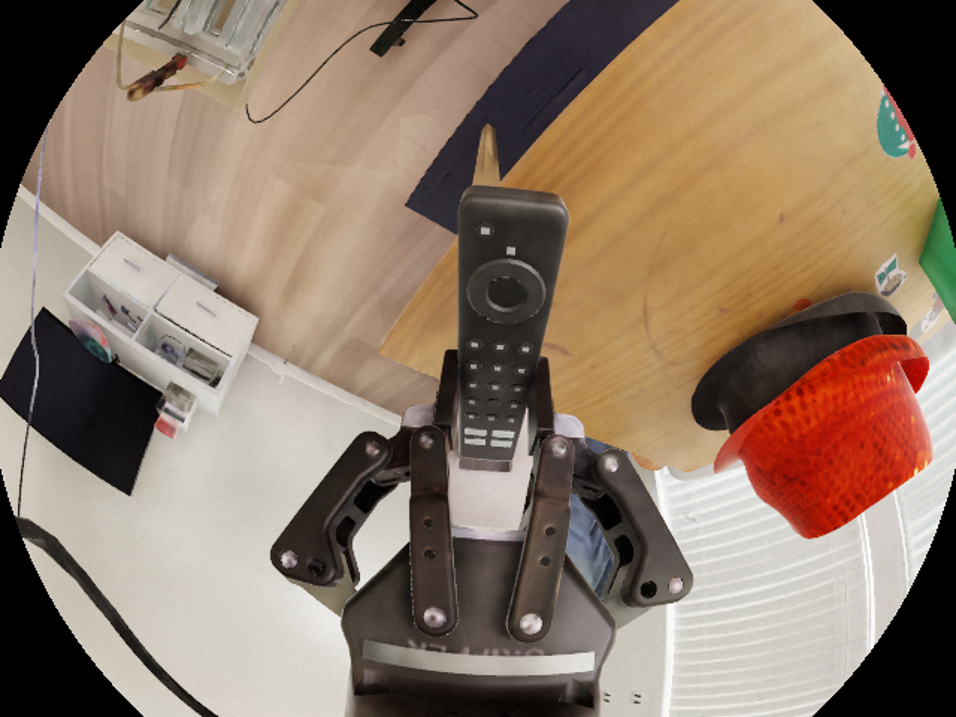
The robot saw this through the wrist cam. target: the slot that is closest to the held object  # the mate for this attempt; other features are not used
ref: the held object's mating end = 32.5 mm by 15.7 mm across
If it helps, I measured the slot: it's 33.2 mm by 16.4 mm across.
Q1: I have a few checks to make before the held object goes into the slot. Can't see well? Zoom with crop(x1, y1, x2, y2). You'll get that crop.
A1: crop(400, 270, 610, 480)
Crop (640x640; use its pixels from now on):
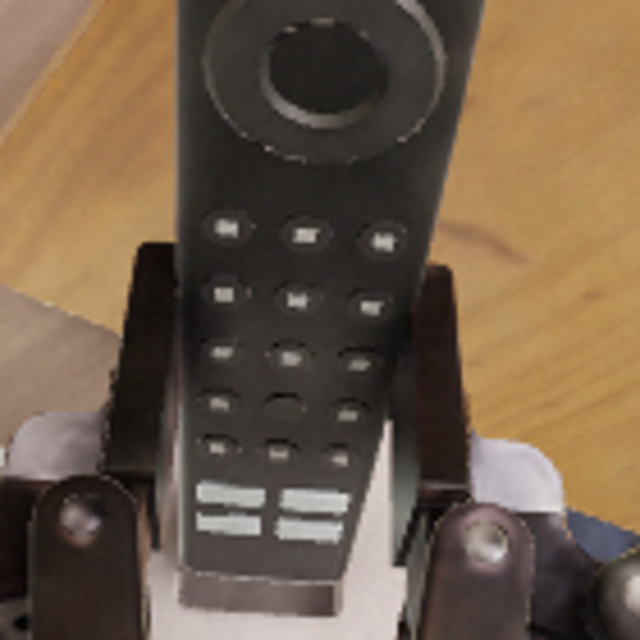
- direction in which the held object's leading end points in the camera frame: [-0.04, 0.69, 0.72]
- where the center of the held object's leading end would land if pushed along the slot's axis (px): (263, 554)
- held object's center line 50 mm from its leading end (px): (284, 400)
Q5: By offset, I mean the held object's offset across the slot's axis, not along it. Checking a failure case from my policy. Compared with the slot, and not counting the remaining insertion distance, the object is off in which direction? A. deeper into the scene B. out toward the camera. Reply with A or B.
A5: A
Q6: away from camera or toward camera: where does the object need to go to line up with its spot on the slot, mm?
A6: toward camera, 4.5 mm
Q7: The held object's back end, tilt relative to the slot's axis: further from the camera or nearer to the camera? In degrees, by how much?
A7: further, 7 degrees
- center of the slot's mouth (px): (260, 575)
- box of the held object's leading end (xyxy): [186, 512, 339, 589]
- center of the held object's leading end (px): (264, 550)
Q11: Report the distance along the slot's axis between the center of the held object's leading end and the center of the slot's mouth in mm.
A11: Hard to tell from this far: probably 0 to 12 mm. A closer look would settle it.
